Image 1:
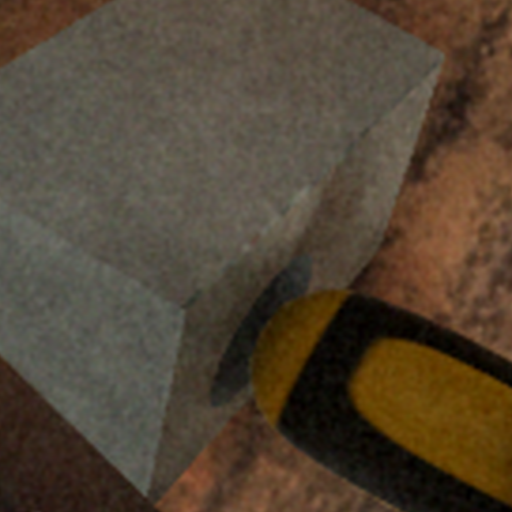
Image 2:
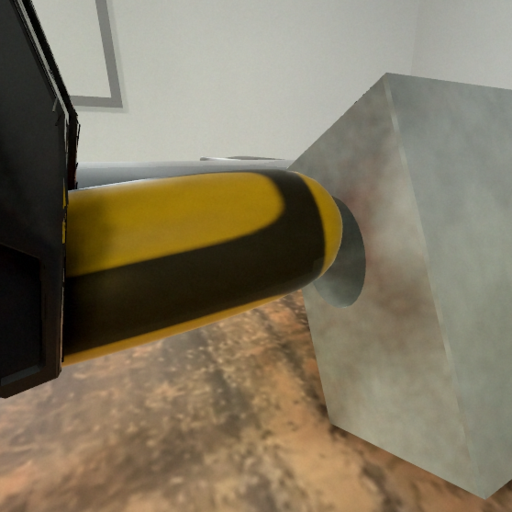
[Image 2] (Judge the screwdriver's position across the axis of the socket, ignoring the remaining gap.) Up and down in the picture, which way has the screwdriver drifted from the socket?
Up
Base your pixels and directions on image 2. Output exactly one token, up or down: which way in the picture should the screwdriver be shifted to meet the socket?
down
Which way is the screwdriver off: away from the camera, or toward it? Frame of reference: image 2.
toward
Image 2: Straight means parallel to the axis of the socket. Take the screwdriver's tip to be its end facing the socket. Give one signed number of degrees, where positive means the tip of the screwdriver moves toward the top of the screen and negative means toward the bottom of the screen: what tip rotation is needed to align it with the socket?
-5
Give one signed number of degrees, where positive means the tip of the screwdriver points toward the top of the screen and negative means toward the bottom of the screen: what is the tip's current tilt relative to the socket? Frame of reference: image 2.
5
